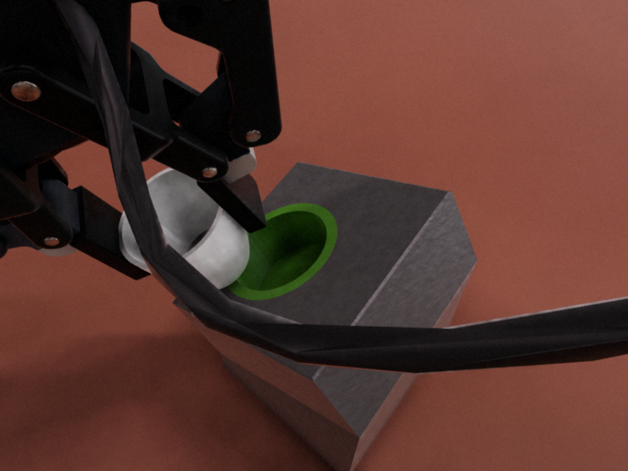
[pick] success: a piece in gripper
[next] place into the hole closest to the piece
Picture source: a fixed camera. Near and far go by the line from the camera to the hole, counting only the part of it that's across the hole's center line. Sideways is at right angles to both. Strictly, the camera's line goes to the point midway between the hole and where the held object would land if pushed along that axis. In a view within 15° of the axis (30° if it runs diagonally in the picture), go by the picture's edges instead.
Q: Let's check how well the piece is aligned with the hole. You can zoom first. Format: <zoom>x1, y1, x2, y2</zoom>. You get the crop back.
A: <zoom>90, 110, 430, 450</zoom>
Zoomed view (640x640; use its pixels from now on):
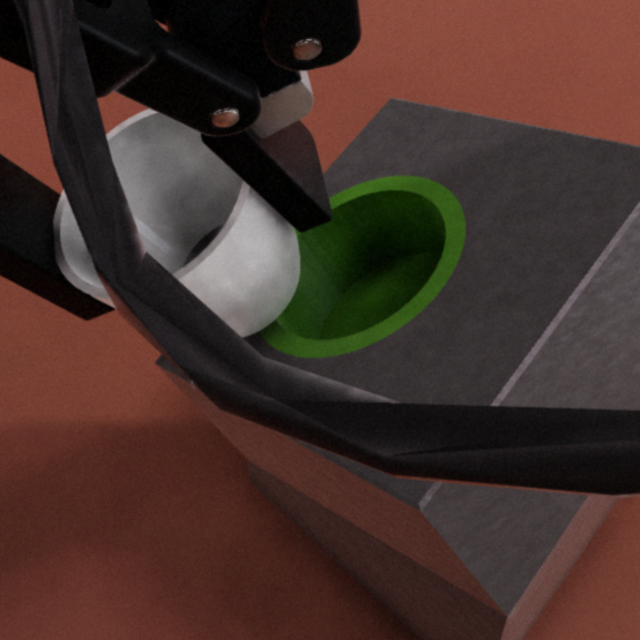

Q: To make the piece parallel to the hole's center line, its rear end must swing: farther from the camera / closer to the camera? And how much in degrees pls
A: 14 deg farther
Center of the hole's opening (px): [355, 261]
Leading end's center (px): [244, 282]
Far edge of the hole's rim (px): [319, 217]
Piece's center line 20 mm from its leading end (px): [195, 236]
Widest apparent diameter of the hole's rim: 196 px
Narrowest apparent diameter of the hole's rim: 121 px
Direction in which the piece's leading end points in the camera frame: [0.36, 0.48, 0.80]
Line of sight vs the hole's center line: 52 deg
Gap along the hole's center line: 8 mm
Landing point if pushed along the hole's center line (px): [261, 304]
